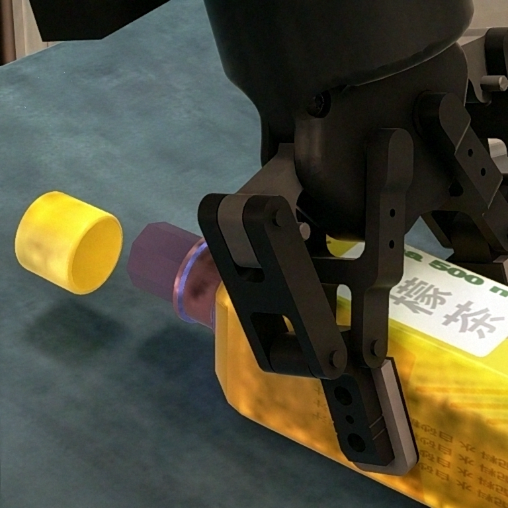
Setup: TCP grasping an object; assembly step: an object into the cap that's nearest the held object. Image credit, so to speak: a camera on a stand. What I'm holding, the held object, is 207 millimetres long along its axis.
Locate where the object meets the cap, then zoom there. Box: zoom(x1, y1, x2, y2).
zoom(30, 110, 250, 330)
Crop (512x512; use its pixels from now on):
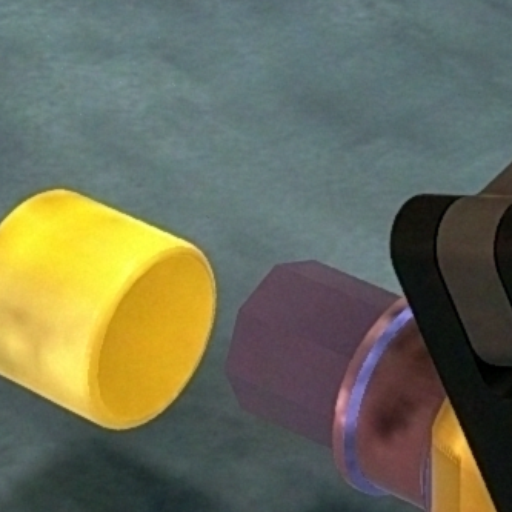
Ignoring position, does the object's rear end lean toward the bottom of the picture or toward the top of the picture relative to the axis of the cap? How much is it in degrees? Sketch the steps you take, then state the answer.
Leading end at (276, 333)
20 mm back along its center line: (383, 381)
If it were straight, that would be at (383, 383)
The difference has a component of 1.6 px toward the top of the picture
At about 6.91 px/mm, that's 1.6 / 6.91 = 0.2 mm
Its rear end leans asin(0.2 / 20) = 1° that way, so its leading end points toward the bottom of the picture
So: 1 degree up
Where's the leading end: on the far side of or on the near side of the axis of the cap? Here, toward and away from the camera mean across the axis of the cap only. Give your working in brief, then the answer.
Leading end at (276, 333), cap at (155, 338)
Gap along the axis ≈ 11.3 mm
Pushed straight in, it lands at (217, 306)
Its miss has a component of 42.7 px to the far side
Scale that way ≈ 3.68 px/mm
Offset = 42.7 / 3.68 = 11.6 mm
So: Far side
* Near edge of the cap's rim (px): (110, 317)
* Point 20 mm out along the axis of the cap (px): (261, 388)
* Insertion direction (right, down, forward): [-0.80, -0.36, 0.48]
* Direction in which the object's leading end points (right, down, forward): [-0.80, -0.35, 0.49]
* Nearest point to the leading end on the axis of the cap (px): (214, 366)
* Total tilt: 1 degree
